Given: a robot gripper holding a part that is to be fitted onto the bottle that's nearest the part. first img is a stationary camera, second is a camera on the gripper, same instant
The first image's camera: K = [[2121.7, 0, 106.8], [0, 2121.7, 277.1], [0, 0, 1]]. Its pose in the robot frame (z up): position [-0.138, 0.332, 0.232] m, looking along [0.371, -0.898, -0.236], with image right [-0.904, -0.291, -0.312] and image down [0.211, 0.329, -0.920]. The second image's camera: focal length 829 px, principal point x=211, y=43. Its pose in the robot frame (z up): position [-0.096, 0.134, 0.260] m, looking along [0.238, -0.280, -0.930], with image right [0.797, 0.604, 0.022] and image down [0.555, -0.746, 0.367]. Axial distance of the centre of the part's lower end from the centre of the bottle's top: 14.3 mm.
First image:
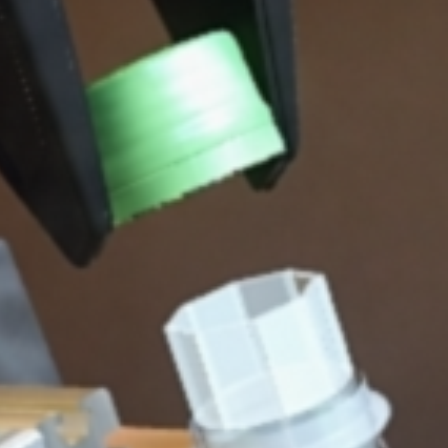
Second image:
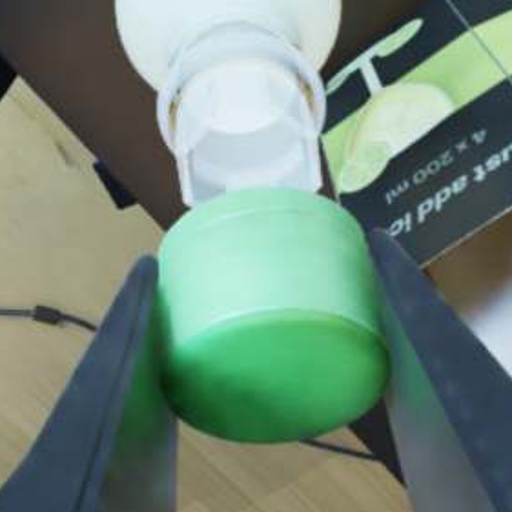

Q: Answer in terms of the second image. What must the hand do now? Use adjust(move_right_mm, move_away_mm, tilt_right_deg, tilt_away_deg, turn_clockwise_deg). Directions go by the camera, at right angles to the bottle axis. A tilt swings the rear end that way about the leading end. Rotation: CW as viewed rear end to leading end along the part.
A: adjust(-0.1, -4.6, 0, -14, 0)
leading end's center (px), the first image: x=190, y=192
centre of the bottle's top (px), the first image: x=243, y=301
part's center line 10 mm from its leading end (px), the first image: x=158, y=118
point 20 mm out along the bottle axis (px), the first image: x=194, y=150
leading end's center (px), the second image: x=262, y=261
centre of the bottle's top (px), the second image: x=249, y=169
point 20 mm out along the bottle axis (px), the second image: x=260, y=258
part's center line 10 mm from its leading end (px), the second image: x=270, y=331
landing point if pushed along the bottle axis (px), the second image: x=253, y=197
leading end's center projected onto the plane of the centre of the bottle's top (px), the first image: x=225, y=298
